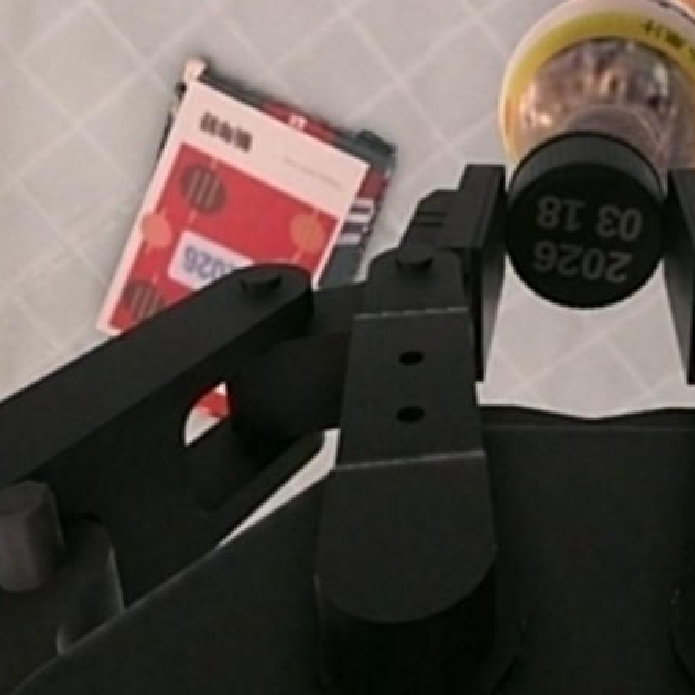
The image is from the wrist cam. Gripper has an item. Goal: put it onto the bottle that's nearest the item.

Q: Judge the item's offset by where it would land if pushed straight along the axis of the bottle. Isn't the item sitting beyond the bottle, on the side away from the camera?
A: No
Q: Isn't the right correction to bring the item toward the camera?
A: No
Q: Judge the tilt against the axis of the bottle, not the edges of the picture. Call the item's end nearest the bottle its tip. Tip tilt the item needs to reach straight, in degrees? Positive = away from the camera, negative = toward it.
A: +2°
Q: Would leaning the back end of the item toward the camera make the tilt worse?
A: No
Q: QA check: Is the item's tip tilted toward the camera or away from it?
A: The tip is tilted 2° toward the camera.
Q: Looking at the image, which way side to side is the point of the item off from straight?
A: Left
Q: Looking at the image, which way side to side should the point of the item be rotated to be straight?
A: Right
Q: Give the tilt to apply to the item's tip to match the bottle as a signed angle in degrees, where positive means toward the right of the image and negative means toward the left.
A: +6°
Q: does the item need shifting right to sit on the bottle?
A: yes
